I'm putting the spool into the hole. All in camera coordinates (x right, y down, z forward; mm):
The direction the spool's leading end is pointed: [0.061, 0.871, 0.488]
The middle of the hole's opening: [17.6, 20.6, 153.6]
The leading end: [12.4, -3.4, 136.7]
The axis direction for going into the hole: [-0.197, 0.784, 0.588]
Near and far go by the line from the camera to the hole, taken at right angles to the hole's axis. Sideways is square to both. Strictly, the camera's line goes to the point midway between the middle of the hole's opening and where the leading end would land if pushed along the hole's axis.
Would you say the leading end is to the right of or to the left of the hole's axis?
left
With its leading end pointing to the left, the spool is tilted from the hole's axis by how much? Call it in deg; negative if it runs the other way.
-16.4
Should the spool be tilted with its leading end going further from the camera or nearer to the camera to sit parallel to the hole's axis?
further
